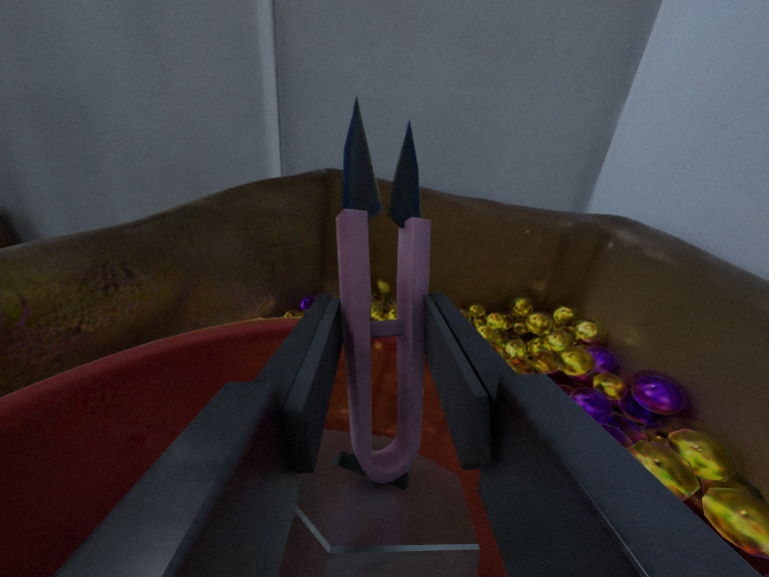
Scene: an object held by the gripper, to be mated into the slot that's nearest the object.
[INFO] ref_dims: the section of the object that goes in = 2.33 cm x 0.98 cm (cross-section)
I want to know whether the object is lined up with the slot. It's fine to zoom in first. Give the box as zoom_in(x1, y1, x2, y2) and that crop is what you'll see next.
zoom_in(140, 120, 580, 560)
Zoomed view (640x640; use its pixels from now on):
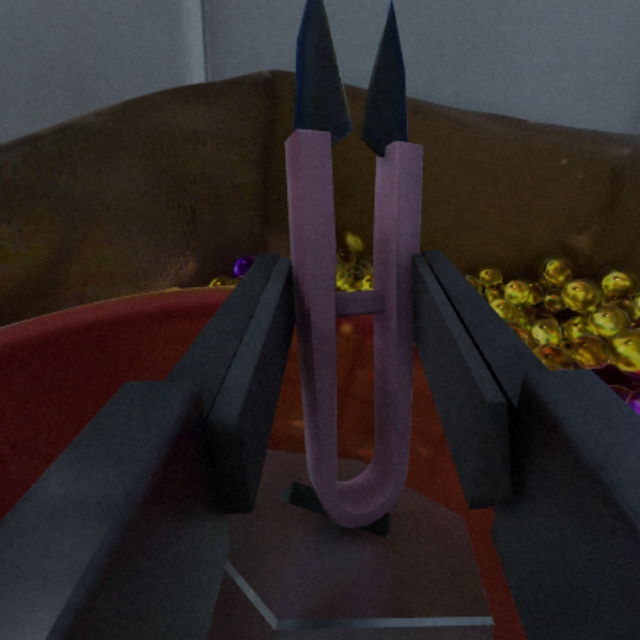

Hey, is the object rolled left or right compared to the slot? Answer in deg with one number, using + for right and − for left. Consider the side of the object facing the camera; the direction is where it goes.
36

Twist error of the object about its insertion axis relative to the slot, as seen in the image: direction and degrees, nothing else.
counterclockwise 36°

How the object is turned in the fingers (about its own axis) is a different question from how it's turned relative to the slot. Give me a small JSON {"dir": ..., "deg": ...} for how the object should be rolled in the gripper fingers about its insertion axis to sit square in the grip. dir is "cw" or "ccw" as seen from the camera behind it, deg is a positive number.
{"dir": "cw", "deg": 22}

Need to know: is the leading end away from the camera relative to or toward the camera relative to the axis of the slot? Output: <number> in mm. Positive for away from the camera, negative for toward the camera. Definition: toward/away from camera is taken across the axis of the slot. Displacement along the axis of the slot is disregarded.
-2.7

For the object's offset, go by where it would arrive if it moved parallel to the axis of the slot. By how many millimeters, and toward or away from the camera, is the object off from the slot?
2.7 mm toward the camera.

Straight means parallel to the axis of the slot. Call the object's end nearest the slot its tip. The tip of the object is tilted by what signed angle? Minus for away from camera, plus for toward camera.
-16°

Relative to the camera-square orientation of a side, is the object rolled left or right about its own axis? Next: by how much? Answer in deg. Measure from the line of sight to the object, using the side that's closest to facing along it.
right, 24 degrees

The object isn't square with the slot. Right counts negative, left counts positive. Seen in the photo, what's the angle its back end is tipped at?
12°

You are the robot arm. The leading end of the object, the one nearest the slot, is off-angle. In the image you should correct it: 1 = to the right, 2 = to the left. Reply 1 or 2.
2

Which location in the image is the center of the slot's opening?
[335, 506]

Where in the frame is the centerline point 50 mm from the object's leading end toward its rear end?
[356, 271]

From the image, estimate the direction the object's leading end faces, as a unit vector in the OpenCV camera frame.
[0.01, 1.00, 0.01]

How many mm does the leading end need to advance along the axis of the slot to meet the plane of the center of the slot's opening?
1.8 mm

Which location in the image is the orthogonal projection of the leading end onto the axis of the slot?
[337, 497]

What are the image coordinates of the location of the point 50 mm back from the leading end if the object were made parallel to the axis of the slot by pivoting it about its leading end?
[403, 278]

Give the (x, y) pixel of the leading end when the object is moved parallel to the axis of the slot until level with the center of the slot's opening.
[356, 519]

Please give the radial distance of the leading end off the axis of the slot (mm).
5.4 mm
